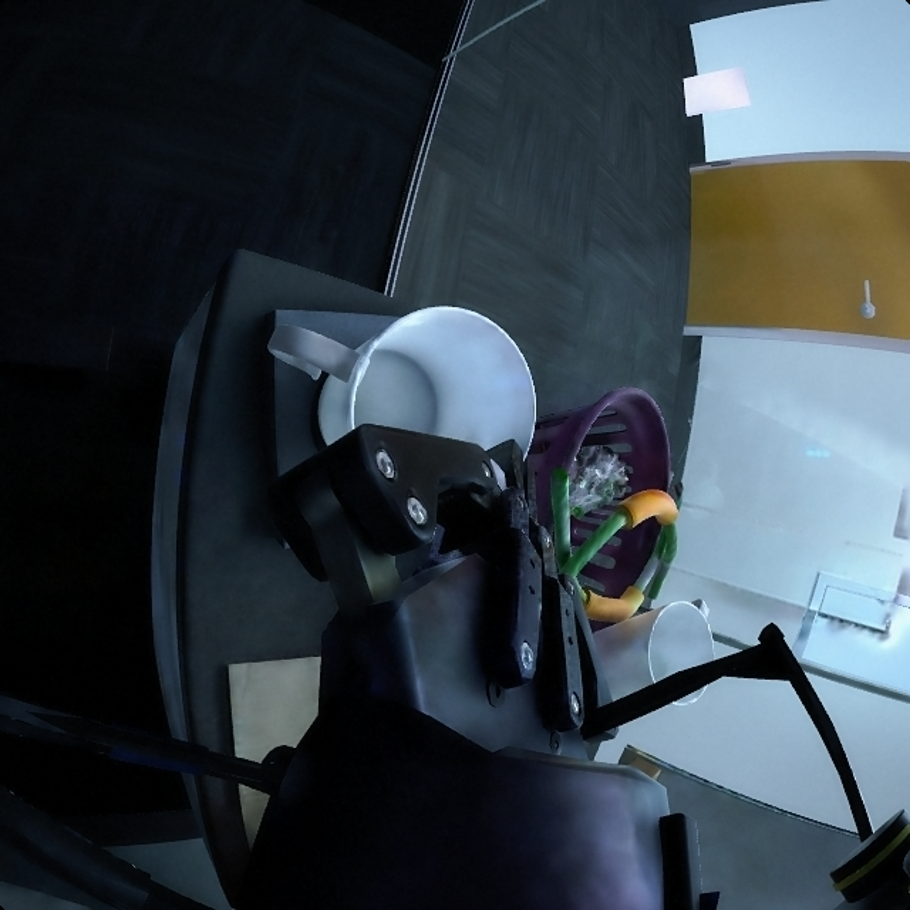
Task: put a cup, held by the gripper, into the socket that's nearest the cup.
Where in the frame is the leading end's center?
(378, 410)
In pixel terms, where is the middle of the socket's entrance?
(368, 415)
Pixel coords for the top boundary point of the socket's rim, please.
(379, 353)
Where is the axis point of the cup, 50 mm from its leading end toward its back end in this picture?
(417, 411)
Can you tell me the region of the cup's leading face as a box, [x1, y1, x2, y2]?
[317, 349, 433, 472]
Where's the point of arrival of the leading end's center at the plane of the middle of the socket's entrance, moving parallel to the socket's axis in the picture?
(369, 409)
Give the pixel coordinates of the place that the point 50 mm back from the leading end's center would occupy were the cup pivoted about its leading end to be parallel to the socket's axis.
(436, 420)
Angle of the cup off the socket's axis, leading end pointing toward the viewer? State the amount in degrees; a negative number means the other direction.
-12
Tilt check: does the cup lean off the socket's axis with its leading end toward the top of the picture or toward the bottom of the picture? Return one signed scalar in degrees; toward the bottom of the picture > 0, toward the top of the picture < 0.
2
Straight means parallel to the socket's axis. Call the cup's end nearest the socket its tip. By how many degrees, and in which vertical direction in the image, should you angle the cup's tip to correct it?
2° up
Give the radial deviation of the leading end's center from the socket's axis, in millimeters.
3.5 mm
